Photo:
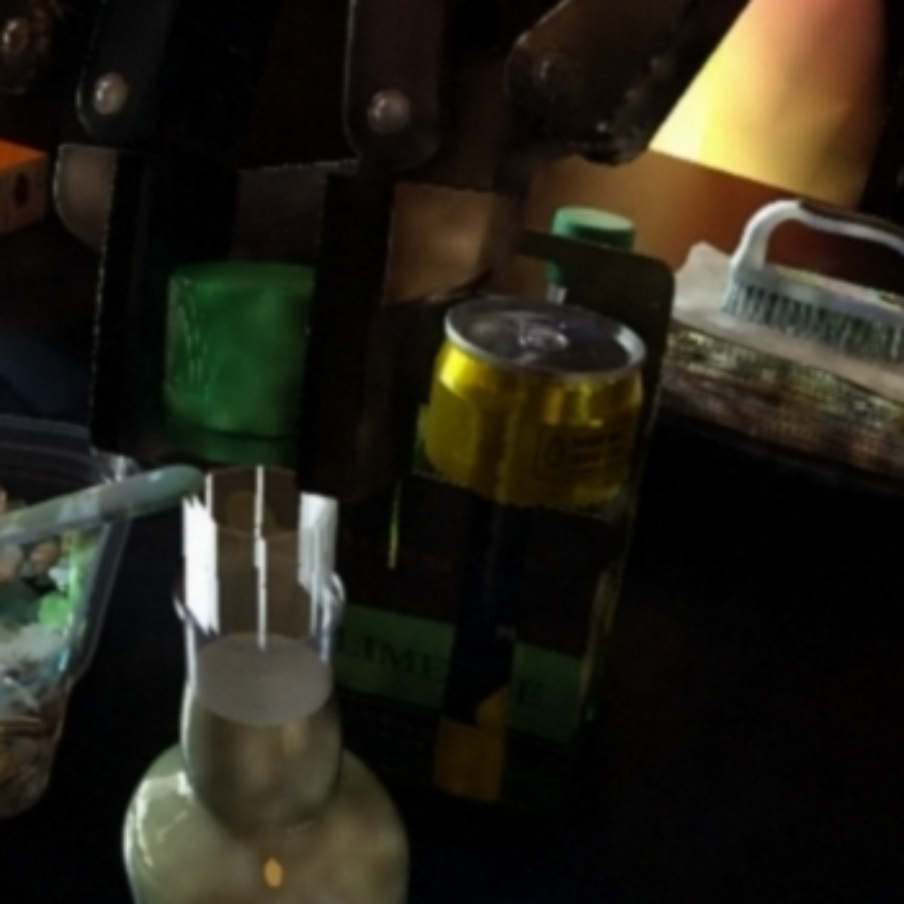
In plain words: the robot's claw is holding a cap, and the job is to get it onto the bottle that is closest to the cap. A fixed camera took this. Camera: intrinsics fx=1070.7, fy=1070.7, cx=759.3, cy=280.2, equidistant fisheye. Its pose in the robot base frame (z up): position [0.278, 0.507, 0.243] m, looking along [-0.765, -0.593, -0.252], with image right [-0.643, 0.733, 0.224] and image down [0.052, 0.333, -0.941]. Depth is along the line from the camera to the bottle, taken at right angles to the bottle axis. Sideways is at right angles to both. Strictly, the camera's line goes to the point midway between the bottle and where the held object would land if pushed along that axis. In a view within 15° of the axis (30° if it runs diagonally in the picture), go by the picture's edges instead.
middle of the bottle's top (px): (261, 500)
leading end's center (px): (260, 436)
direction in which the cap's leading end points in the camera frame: [-0.12, 0.99, 0.11]
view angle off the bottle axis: 59.7°
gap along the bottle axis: 9.1 mm
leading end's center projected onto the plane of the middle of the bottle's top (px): (258, 498)
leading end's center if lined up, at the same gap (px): (263, 438)
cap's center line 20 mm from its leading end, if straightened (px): (271, 290)
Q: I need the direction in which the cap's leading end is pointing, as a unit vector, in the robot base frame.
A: [0.05, 0.18, -0.98]
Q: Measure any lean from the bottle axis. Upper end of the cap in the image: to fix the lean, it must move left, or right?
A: right
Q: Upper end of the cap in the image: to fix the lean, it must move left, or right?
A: right
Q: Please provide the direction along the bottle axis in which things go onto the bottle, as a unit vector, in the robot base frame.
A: [0.00, 0.00, -1.00]
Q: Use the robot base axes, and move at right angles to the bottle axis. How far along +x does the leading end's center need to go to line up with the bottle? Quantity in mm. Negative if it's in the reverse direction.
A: -0.2
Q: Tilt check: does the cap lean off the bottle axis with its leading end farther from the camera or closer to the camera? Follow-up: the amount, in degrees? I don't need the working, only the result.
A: closer, 10.4°
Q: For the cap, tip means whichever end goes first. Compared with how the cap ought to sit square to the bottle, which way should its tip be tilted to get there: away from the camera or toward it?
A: Away from the camera
